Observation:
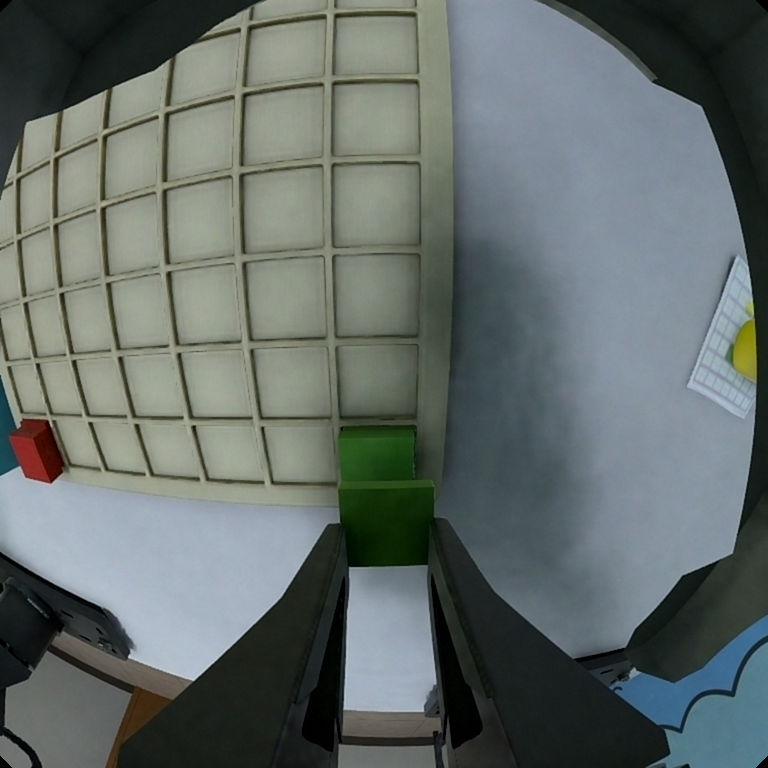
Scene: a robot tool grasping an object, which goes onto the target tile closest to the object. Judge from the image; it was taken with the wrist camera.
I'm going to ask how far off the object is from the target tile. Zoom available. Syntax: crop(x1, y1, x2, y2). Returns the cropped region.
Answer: crop(290, 420, 490, 620)
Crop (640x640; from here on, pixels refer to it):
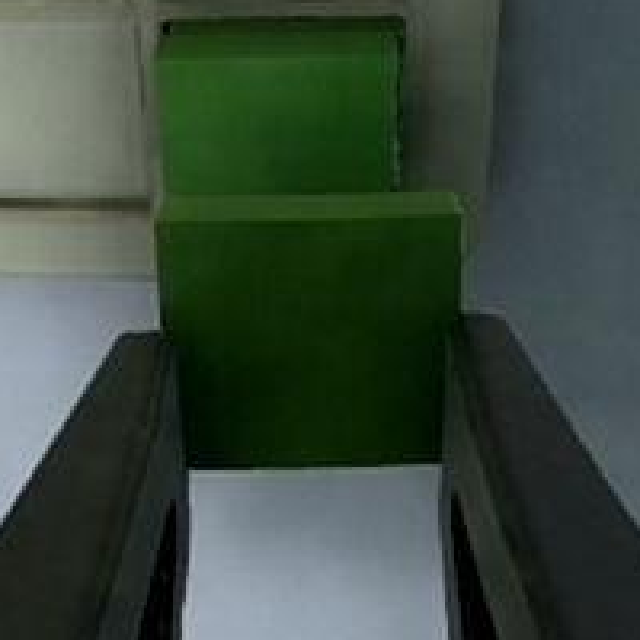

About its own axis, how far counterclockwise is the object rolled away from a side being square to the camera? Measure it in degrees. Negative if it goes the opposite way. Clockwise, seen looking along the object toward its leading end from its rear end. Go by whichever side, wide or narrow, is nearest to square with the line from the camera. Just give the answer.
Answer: -1

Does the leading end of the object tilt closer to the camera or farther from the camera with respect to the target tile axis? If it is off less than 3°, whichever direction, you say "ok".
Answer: Farther

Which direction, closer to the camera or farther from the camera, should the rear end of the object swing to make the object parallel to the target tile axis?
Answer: Farther

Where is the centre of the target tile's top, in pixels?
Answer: x=278, y=159

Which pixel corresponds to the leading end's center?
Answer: x=309, y=322

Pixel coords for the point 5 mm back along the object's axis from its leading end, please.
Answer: x=310, y=350

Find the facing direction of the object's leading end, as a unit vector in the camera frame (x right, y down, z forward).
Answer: [-0.01, -0.13, 0.99]

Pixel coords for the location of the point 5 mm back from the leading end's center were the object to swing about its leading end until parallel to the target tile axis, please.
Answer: x=310, y=361

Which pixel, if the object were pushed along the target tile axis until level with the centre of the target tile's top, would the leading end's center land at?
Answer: x=304, y=159
